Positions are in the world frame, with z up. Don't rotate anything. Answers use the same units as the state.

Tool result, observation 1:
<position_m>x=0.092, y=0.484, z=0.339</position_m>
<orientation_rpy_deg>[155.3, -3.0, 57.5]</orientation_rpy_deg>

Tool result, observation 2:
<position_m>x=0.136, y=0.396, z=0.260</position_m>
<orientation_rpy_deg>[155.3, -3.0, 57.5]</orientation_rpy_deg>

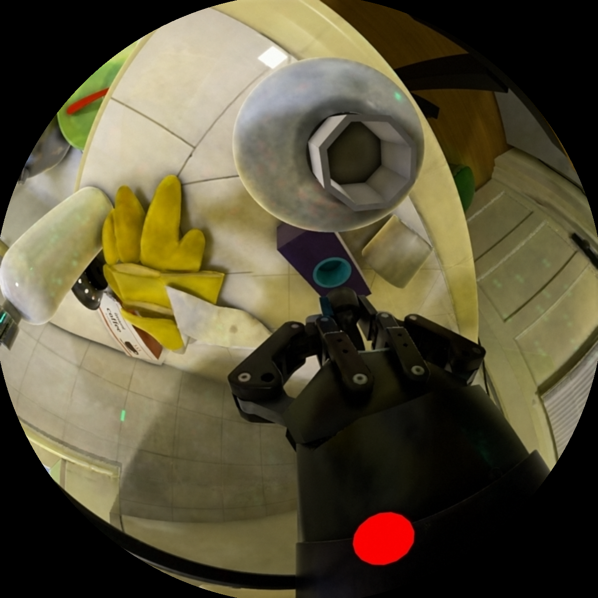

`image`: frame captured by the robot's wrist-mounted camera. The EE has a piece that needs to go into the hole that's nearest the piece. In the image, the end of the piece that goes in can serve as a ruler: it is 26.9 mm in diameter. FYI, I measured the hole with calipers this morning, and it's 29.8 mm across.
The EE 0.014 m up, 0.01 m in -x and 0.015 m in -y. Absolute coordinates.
x=0.126, y=0.381, z=0.274
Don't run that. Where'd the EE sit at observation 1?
x=0.092, y=0.484, z=0.339
